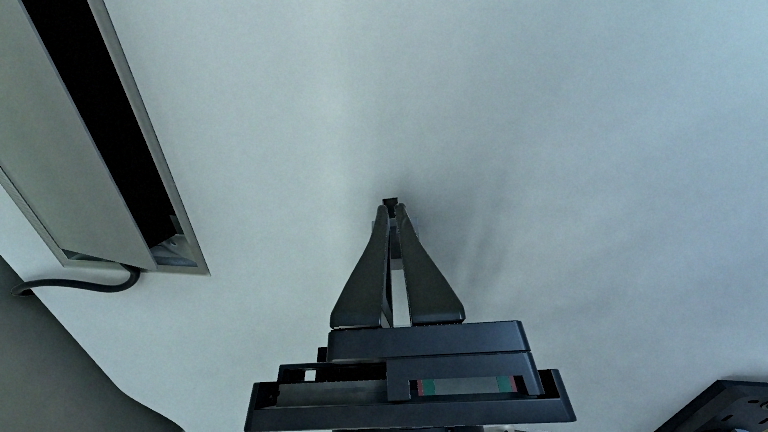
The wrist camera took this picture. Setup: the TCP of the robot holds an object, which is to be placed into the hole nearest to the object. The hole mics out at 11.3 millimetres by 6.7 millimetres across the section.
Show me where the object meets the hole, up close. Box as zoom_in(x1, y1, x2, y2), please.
zoom_in(340, 170, 440, 270)
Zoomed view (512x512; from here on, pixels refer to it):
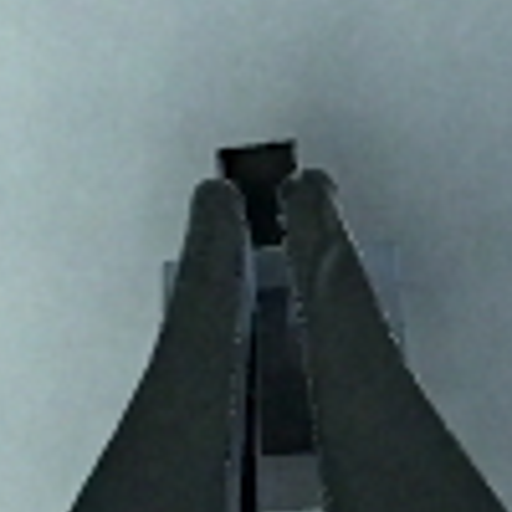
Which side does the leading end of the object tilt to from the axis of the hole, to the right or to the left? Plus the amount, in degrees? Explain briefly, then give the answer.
Leading end at (276, 260)
20 mm back along its center line: (258, 165)
If it were straight, that would be at (257, 166)
The difference has a component of 1.3 px to the right
At about 8.72 px/mm, that's 1.3 / 8.72 = 0.1 mm
Its tail end leans asin(0.1 / 20) = 0° that way
Answer: 0°
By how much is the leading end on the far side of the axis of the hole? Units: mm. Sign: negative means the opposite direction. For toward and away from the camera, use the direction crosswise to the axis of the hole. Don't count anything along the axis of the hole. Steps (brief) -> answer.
Leading end at (276, 260), hole at (244, 312)
Gap along the axis ≈ 5.7 mm
Pushed straight in, it lands at (280, 283)
Its miss has a component of 21.0 px further from the camera
Scale that way ≈ 6.53 px/mm
Offset = 21.0 / 6.53 = 3.2 mm
Answer: 3.2
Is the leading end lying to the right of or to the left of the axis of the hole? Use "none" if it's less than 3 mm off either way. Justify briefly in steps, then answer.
Leading end at (276, 260), hole at (244, 312)
Gap along the axis ≈ 5.7 mm
Pushed straight in, it lands at (280, 283)
Its miss has a component of 42.2 px to the right
Scale that way ≈ 7.65 px/mm
Offset = 42.2 / 7.65 = 5.5 mm
Answer: right
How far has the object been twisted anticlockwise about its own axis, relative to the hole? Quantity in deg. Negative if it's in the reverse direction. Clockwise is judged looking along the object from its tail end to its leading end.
2
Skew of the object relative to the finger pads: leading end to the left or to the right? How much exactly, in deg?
1° right
